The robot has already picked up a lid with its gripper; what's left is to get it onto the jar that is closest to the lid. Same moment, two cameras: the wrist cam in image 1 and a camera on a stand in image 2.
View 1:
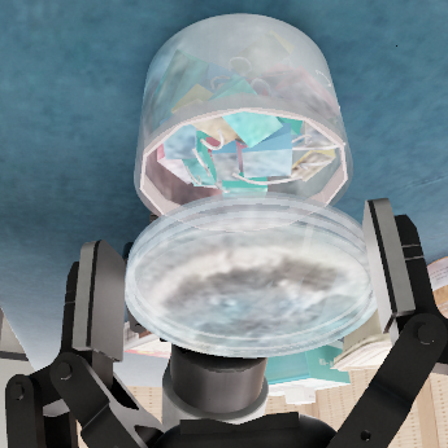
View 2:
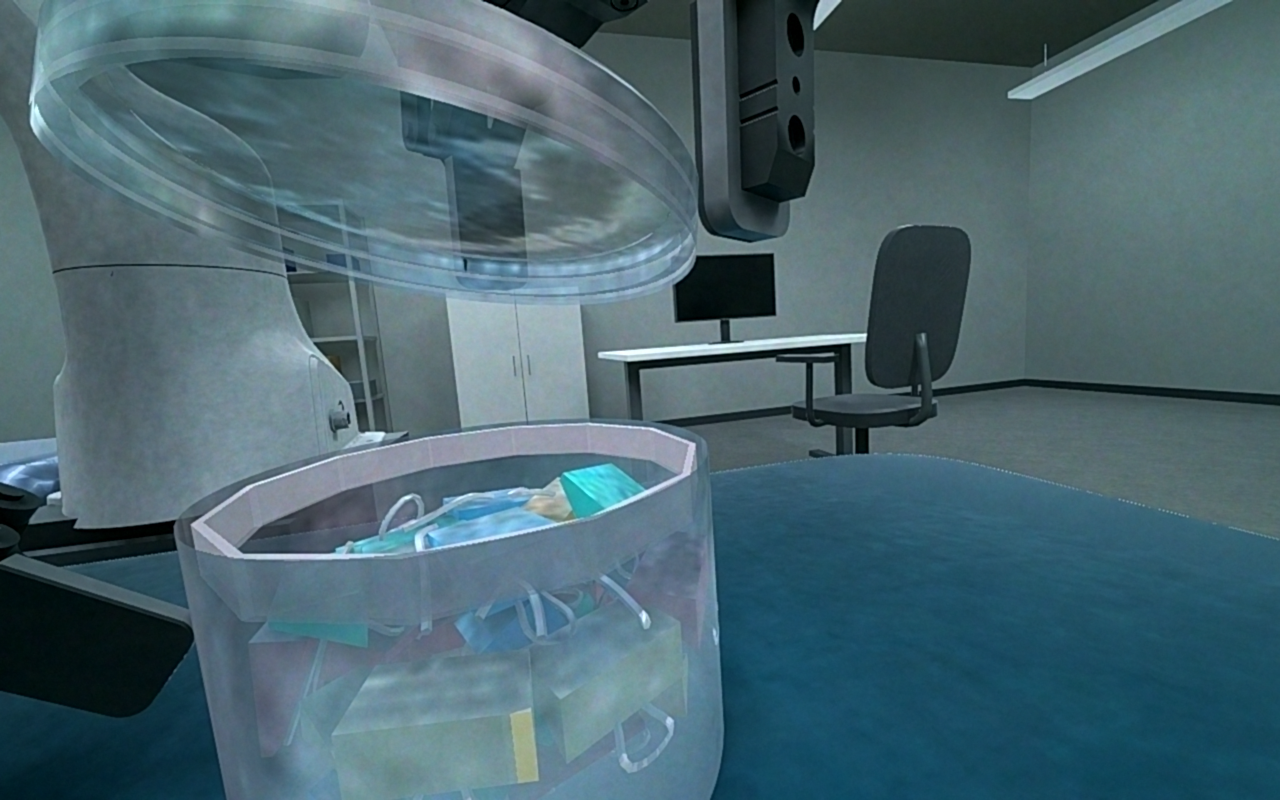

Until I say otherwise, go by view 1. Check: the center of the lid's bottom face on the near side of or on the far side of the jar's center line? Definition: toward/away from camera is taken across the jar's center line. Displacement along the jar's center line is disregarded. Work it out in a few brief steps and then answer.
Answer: View 1: leading end at x=253, y=280, jar at x=244, y=182
View 2: leading end at x=437, y=245, jar at x=481, y=463
Let g be the gap along the axis, d the offset away from view 1's camera, and s the offset to the right in view 1
s ≈ 1.2 mm
In view 1 it looks 39.6 mm out along the axis: 0.82 g + 0.57 d = 39.6
In view 2 it looks -3.6 mm across the axis (right is positive): -0.94 d + 0.33 s = -3.6
Solving: g = 45.3 mm, d = 4.3 mm
=> Far side

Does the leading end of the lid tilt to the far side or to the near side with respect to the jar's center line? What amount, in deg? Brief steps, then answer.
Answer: If it were straight, the lid would be seen about 69° from end-on
It's seen about 57° from end-on
Its rear end leans 69 - 57 = 12° to the near side, so its leading end points to the far side
=> 12 degrees to the far side

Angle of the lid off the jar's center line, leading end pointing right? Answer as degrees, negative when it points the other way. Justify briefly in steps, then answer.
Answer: Leading end at x=253, y=280
10 mm back along its center line: x=254, y=302
If it were straight, that would be at x=255, y=304
The difference has a component of 1.0 px left
At about 2.55 px/mm, that's 1.0 / 2.55 = 0.4 mm
Its rear end leans asin(0.4 / 10) = 2° that way, so its leading end points right
=> +2

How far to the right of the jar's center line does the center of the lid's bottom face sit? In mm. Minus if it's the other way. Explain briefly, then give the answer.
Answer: Leading end at x=253, y=280, jar at x=244, y=182
Gap along the axis ≈ 45.2 mm
Pushed straight on, it lands at x=247, y=187
Its miss has a component of 2.6 px right
Scale that way ≈ 2.23 px/mm
Offset = 2.6 / 2.23 = 1.2 mm
=> +1.2
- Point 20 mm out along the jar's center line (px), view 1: x=246, y=221
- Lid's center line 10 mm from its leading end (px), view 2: x=441, y=195
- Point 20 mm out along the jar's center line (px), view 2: x=470, y=371
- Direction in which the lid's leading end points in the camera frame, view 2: [-0.07, 1.00, -0.03]
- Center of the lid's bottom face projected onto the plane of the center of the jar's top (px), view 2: x=463, y=469
